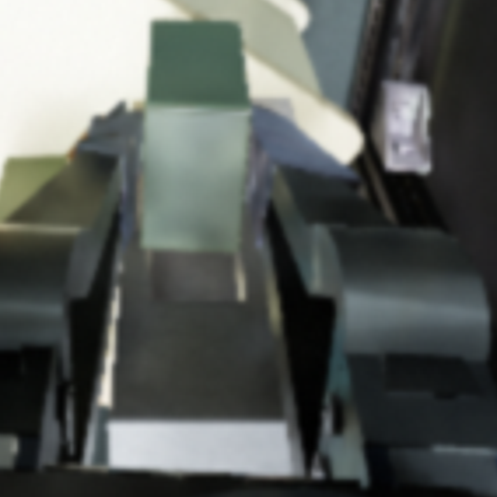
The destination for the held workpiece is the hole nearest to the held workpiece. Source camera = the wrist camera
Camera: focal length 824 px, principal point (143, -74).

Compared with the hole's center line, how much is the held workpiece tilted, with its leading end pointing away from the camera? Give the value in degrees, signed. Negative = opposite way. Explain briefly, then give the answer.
Leading end at (189, 195)
30 mm back along its center line: (195, 86)
If it were straight, that would be at (187, 81)
The difference has a component of 4.4 px toward the camera
At about 2.22 px/mm, that's 4.4 / 2.22 = 2.0 mm
Its back end leans asin(2.0 / 30) = 4° that way, so its leading end points away from the camera
So: 4
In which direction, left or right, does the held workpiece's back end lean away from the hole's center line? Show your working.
Leading end at (189, 195)
30 mm back along its center line: (195, 86)
If it were straight, that would be at (187, 81)
The difference has a component of 7.7 px right
At about 4.51 px/mm, that's 7.7 / 4.51 = 1.7 mm
Its back end leans asin(1.7 / 30) = 3° that way, so its leading end points left
So: Right
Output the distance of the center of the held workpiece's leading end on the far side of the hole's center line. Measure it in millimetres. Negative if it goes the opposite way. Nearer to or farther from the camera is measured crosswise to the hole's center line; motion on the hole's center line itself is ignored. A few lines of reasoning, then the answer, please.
Leading end at (189, 195), hole at (193, 243)
Gap along the axis ≈ 19.0 mm
Pushed straight in, it lands at (191, 262)
Its miss has a component of 19.3 px toward the camera
Scale that way ≈ 2.8 px/mm
Offset = 19.3 / 2.8 = 6.9 mm
So: -6.9
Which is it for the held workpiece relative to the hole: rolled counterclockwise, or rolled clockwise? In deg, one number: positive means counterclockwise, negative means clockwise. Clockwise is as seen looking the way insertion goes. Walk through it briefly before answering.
Across its leading end, its midline runs from (144, 193) to (234, 197)
Matched to the hole, that would run from (144, 194) to (234, 197)
So it's rolled about 1° clockwise
So: -1
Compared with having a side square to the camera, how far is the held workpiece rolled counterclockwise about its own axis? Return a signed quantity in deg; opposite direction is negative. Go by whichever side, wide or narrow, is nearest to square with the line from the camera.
2
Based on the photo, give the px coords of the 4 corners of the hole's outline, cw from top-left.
(148, 195), (233, 194), (246, 300), (144, 301)
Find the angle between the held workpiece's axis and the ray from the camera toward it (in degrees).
50°
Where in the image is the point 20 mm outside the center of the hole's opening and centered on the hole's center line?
(191, 174)
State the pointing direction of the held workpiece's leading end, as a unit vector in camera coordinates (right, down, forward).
[-0.02, 0.93, 0.38]
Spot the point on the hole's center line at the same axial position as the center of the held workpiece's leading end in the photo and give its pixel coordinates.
(192, 177)
